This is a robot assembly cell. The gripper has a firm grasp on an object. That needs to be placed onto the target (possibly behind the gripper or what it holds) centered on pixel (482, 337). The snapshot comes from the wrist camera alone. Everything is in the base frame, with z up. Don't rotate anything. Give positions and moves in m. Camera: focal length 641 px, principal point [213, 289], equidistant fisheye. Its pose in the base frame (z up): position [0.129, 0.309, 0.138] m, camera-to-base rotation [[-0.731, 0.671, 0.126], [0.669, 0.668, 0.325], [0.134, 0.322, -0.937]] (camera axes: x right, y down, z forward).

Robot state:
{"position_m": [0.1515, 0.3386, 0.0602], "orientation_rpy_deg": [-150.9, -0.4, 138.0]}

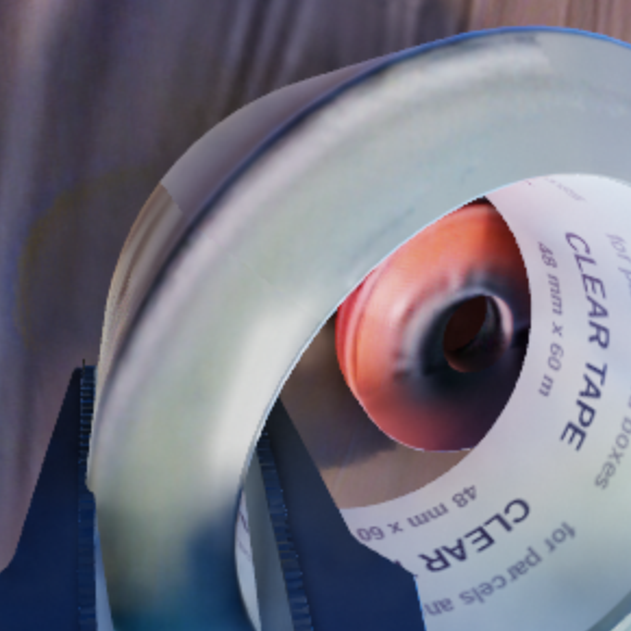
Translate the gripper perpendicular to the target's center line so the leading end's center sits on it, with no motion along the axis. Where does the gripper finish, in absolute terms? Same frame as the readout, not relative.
[0.1301, 0.3638, 0.0602]
